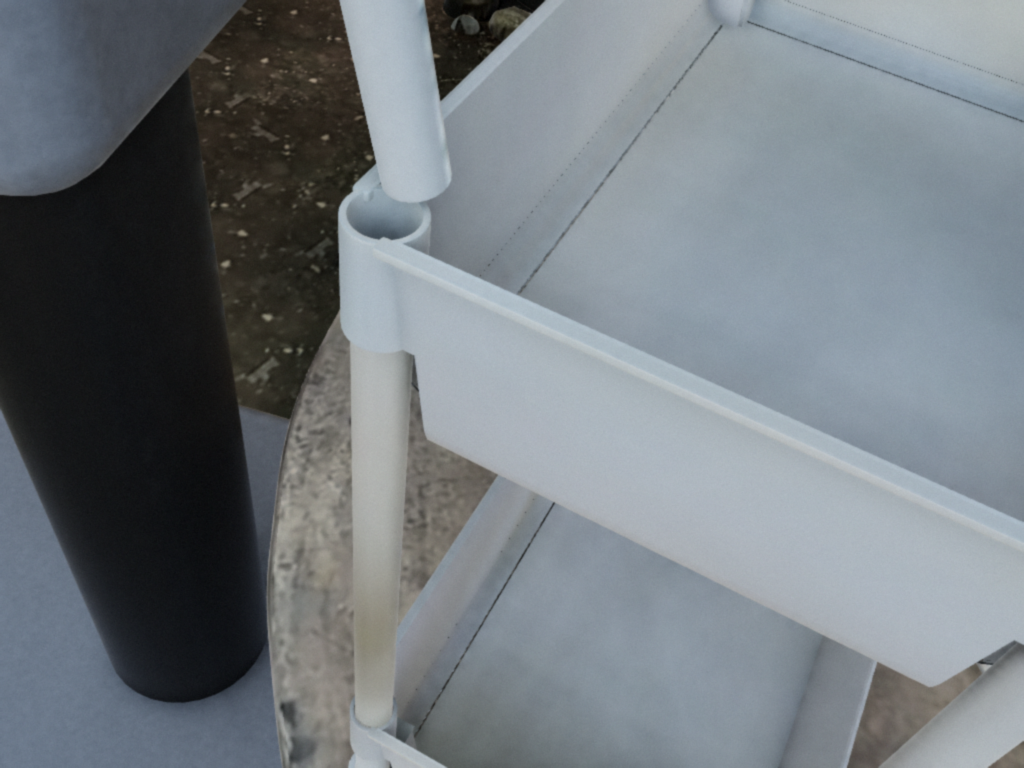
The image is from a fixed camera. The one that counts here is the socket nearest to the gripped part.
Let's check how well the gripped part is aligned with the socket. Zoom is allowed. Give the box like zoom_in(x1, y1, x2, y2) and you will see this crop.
zoom_in(230, 40, 520, 330)
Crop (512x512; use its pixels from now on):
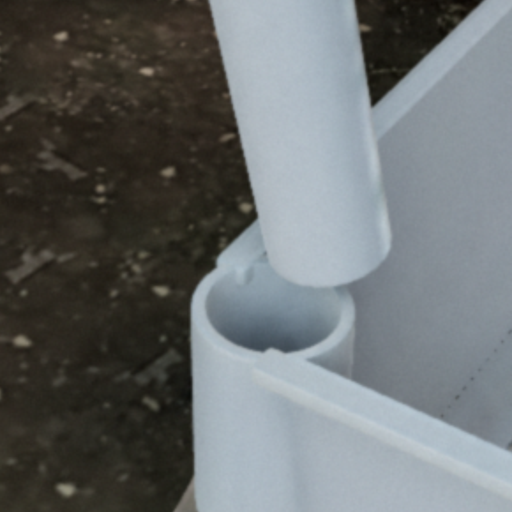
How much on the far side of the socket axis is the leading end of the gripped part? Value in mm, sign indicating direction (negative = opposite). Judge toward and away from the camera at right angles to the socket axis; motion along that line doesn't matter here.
+7
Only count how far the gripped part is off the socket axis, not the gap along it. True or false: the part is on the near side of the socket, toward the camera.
False
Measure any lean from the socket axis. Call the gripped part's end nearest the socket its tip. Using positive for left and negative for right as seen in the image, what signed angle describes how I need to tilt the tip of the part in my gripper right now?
11°
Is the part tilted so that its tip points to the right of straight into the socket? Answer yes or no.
yes
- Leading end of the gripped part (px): (329, 247)
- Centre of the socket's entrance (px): (273, 306)
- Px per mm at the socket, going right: 9.0
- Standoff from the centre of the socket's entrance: 3 mm
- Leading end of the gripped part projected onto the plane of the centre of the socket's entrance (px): (328, 266)
